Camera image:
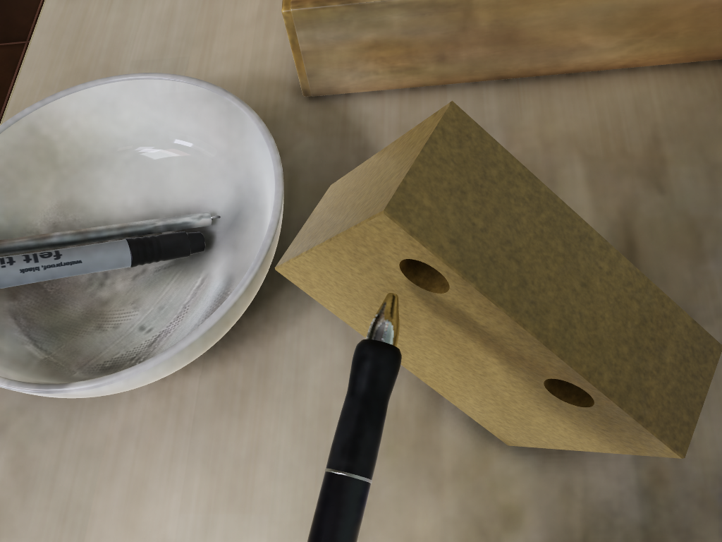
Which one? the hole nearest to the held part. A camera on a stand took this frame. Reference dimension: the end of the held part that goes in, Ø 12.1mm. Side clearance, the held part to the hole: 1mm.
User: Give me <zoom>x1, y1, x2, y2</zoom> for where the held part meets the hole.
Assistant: <zoom>250, 220, 540, 510</zoom>
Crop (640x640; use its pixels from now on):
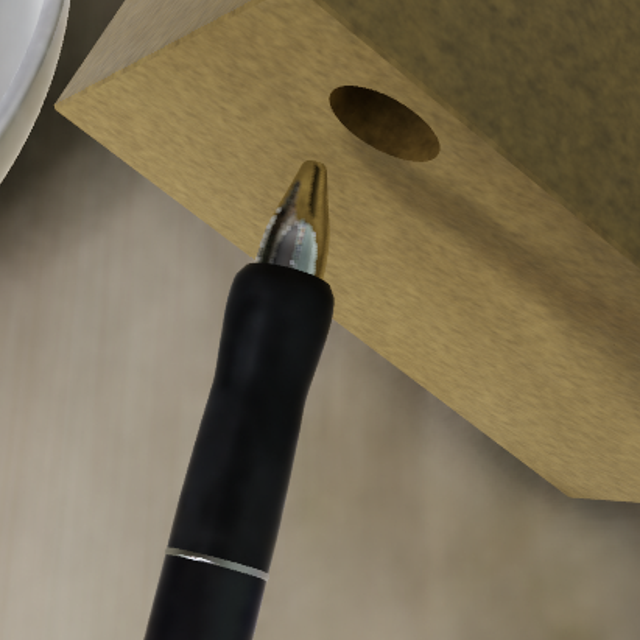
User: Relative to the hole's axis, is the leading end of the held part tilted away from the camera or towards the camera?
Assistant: Towards
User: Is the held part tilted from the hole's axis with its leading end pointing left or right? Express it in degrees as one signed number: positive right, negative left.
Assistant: -15.6
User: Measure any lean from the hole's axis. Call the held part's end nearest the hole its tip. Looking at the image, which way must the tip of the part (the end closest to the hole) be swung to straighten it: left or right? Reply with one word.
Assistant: right
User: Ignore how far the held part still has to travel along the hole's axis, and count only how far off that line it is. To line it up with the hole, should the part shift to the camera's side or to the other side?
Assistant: the camera's side
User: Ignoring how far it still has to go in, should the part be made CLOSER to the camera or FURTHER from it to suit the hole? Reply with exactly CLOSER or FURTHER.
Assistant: CLOSER
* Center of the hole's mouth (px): [384, 124]
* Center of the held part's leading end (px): [315, 164]
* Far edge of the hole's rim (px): [370, 145]
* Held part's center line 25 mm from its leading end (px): [264, 370]
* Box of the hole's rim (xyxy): [329, 85, 440, 161]
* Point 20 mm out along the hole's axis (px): [301, 269]
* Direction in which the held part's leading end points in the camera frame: [0.24, -0.92, 0.32]
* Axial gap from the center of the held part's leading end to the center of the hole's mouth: 5.3 mm
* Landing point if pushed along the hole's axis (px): [335, 128]
